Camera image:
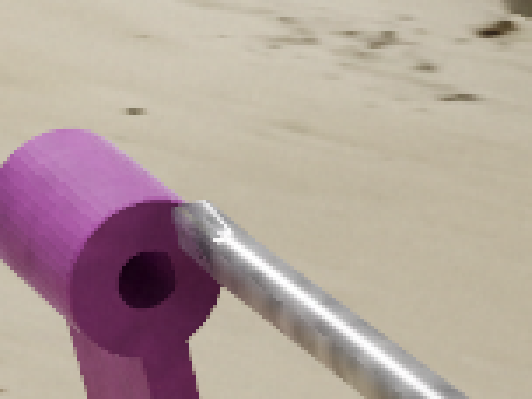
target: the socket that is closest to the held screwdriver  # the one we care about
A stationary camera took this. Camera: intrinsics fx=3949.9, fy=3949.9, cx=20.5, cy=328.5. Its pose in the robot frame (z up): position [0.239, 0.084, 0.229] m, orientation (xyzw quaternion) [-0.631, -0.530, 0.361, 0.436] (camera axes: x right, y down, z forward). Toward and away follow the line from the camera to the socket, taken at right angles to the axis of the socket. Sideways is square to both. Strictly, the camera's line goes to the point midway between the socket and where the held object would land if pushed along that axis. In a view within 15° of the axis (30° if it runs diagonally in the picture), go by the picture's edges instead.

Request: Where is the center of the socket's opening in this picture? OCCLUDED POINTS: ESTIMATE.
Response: (148, 279)

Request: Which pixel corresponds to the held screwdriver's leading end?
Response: (178, 210)

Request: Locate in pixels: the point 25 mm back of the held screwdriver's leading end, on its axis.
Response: (281, 289)

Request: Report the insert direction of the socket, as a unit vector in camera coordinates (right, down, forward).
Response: [-0.36, -0.34, 0.87]

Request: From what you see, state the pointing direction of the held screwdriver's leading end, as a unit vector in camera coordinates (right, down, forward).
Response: [-0.36, -0.33, 0.87]

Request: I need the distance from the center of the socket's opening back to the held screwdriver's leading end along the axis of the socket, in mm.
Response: 0.6

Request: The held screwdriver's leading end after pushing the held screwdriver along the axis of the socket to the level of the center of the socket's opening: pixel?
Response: (176, 208)

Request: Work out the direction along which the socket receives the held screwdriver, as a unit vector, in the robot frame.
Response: [-0.98, -0.18, 0.00]

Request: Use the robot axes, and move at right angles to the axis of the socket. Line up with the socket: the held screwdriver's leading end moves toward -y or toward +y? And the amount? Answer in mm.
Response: 2.9 mm -y

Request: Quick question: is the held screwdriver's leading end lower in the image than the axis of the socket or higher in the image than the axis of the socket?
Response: Higher

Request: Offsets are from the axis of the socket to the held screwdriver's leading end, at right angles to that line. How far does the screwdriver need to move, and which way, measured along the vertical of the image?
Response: 7.4 mm toward the bottom

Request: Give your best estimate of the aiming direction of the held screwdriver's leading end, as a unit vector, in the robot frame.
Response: [-0.98, -0.19, -0.01]

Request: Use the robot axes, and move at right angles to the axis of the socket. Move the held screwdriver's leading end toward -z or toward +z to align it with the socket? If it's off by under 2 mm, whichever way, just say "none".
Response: -z
